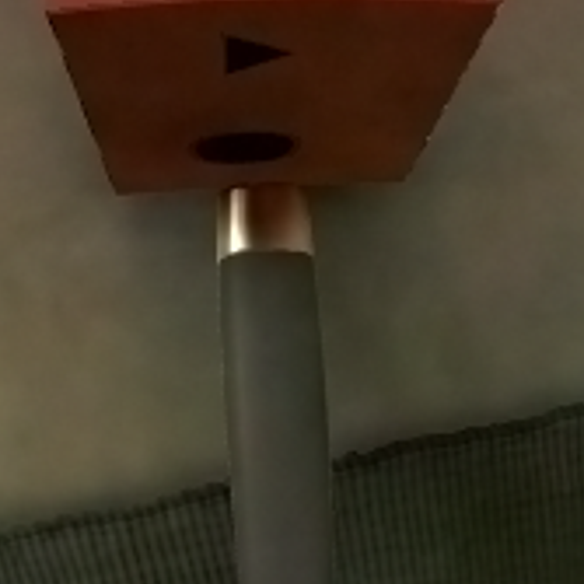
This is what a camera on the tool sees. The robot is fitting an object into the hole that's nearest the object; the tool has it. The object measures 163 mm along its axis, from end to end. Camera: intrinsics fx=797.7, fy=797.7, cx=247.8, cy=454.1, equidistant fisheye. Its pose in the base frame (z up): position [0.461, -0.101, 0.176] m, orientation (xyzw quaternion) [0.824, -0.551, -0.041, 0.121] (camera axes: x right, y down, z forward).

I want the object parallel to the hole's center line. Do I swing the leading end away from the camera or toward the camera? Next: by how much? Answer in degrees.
9° toward

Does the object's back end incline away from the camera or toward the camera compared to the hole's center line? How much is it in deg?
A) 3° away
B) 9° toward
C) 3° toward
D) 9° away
B

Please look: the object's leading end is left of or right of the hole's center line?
right

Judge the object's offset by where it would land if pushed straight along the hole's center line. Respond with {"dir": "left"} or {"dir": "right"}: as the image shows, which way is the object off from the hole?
{"dir": "right"}

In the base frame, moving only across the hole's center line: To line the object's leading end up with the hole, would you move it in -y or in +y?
+y

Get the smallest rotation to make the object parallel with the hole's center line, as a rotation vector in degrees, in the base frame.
[4, -8, 1]

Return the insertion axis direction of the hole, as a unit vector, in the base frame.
[0.86, 0.41, -0.30]
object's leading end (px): (261, 194)
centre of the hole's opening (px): (244, 148)
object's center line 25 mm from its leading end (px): (271, 340)

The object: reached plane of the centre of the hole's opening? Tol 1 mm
no
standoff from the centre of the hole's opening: 10.1 mm
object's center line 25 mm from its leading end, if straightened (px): (271, 346)
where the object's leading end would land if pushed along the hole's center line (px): (257, 137)
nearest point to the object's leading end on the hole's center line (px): (248, 203)
